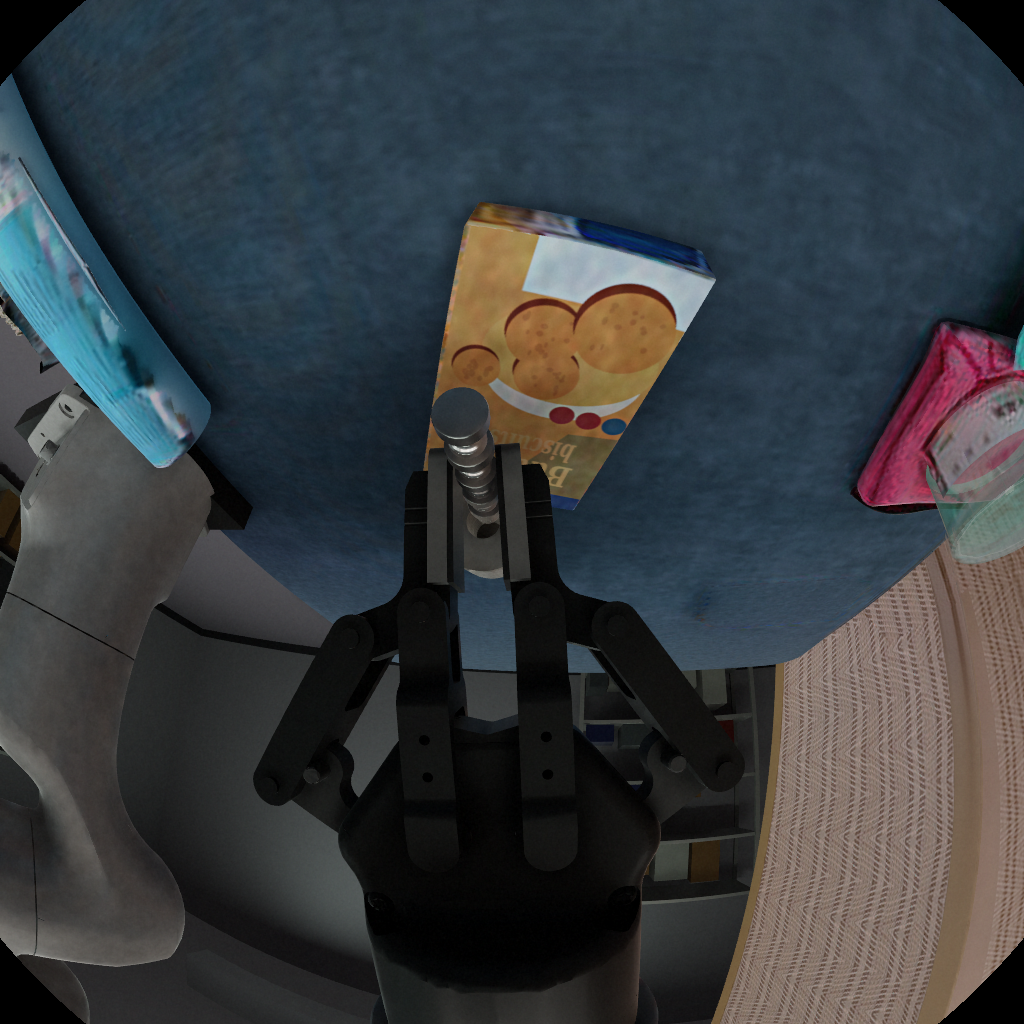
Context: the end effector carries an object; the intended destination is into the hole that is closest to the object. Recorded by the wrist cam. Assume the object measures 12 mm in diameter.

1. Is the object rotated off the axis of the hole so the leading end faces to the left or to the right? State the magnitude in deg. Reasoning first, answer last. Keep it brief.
Leading end at (488, 512)
50 mm back along its center line: (474, 465)
If it were straight, that would be at (472, 475)
The difference has a component of 2.3 px to the right
At about 3.76 px/mm, that's 2.3 / 3.76 = 0.6 mm
Its tail end leans asin(0.6 / 50) = 1° that way, so its leading end points to the left
Answer: 1 degree left
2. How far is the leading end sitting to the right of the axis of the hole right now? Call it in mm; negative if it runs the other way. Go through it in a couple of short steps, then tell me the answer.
Leading end at (488, 512), hole at (483, 521)
Gap along the axis ≈ 14.1 mm
Pushed straight in, it lands at (491, 519)
Its miss has a component of 8.1 px to the right
Scale that way ≈ 2.49 px/mm
Offset = 8.1 / 2.49 = 3.3 mm
Answer: +3.3
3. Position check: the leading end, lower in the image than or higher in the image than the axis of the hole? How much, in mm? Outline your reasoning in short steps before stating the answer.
Leading end at (488, 512), hole at (483, 521)
Gap along the axis ≈ 14.1 mm
Pushed straight in, it lands at (491, 519)
Its miss has a component of 2.3 px toward the top of the picture
Scale that way ≈ 2.47 px/mm
Offset = 2.3 / 2.47 = 0.9 mm
Answer: 0.9 mm higher
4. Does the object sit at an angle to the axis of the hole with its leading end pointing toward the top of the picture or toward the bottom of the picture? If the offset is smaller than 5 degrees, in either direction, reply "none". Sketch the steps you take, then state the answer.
Leading end at (488, 512)
50 mm back along its center line: (474, 465)
If it were straight, that would be at (472, 475)
The difference has a component of 9.9 px toward the top of the picture
At about 3.63 px/mm, that's 9.9 / 3.63 = 2.7 mm
Its tail end leans asin(2.7 / 50) = 3° that way, so its leading end points toward the bottom of the picture
Answer: none
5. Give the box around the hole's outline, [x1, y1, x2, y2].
[466, 505, 499, 538]
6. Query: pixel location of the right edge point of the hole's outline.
(500, 521)
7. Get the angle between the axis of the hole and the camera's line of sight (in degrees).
12
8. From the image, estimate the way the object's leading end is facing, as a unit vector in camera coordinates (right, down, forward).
[0.02, 0.25, 0.97]
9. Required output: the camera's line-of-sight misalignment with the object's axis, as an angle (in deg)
15
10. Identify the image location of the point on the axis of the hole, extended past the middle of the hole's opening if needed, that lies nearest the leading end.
(479, 515)
